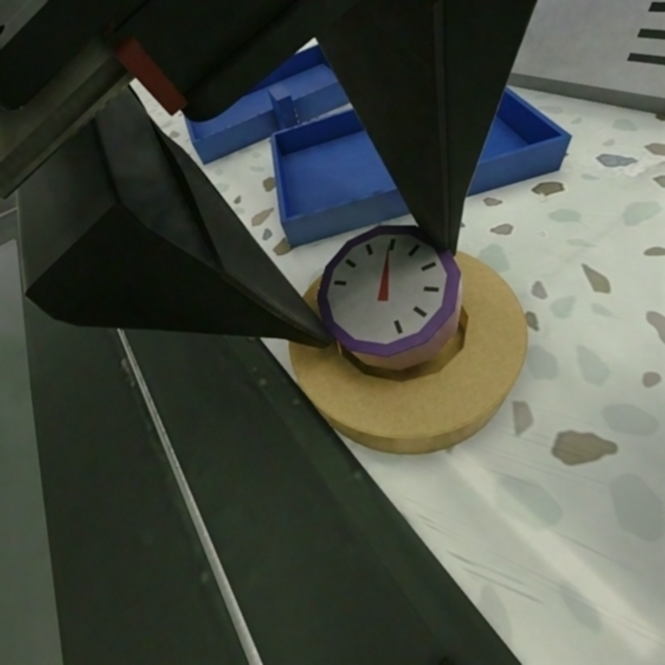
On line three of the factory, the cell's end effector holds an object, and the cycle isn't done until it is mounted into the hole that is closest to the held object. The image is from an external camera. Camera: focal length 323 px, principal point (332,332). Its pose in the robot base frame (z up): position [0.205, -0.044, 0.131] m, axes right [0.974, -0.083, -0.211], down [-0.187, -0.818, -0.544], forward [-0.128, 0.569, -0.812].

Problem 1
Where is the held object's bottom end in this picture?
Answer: (394,308)
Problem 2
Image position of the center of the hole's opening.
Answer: (397,321)
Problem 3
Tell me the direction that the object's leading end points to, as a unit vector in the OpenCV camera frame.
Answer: [0.36, 0.31, 0.88]
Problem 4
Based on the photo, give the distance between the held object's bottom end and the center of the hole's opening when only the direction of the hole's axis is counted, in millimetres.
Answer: 8 mm
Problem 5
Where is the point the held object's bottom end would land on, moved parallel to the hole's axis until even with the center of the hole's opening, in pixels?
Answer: (396,321)
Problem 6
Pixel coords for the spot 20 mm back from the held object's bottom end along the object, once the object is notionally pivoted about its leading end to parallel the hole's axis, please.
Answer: (391,272)
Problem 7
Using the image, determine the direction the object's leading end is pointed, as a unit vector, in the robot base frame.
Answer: [0.19, 0.22, -0.96]
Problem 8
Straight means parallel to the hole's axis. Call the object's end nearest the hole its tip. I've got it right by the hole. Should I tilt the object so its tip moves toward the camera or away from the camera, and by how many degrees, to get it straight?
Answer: Tip toward the camera, 14°
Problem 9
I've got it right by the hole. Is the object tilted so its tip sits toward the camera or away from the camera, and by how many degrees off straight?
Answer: Tip away from the camera, 14°
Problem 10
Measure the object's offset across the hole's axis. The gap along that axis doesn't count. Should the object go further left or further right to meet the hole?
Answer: right
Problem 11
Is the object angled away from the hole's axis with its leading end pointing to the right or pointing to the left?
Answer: right
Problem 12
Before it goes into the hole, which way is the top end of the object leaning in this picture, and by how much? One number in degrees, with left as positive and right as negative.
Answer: 9°
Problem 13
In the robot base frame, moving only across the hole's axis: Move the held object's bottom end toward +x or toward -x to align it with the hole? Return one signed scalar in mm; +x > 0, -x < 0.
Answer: 1
